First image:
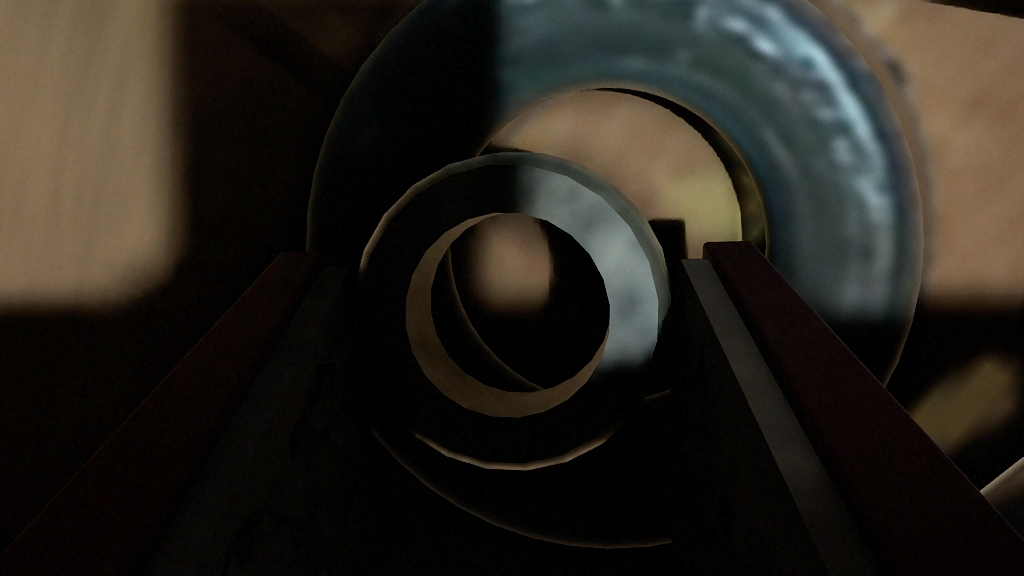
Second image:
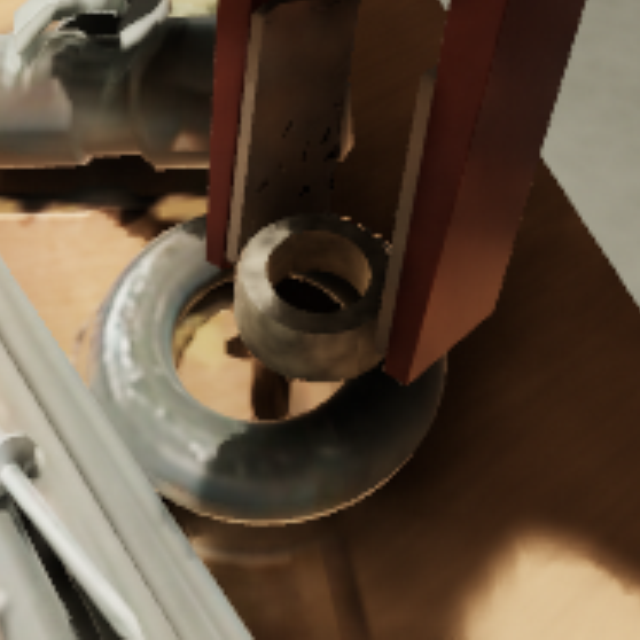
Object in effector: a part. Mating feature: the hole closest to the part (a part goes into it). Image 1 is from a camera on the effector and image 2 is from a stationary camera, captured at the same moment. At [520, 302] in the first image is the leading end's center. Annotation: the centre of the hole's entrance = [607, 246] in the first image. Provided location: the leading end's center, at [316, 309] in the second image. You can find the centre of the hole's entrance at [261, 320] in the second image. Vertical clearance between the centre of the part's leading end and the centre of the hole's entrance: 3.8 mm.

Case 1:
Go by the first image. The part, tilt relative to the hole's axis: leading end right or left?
right
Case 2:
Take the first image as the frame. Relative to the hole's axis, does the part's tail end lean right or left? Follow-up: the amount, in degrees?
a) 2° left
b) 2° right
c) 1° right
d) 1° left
a
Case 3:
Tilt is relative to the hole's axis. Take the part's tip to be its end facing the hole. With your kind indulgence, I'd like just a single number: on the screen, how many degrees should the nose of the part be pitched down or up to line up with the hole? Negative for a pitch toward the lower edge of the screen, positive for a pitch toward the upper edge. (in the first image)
-2°
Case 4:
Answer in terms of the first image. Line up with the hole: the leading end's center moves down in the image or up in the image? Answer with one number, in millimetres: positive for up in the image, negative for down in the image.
+4.3
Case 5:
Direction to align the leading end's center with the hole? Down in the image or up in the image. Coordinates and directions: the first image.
up
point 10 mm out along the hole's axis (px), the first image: [611, 247]
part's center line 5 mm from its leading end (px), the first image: [512, 310]
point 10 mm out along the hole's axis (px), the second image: [256, 274]
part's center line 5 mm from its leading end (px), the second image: [317, 286]
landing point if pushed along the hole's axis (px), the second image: [316, 326]
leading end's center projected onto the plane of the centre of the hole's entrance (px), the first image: [523, 299]
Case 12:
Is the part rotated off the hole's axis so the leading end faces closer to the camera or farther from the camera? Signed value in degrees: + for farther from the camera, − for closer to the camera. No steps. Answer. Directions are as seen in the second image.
0
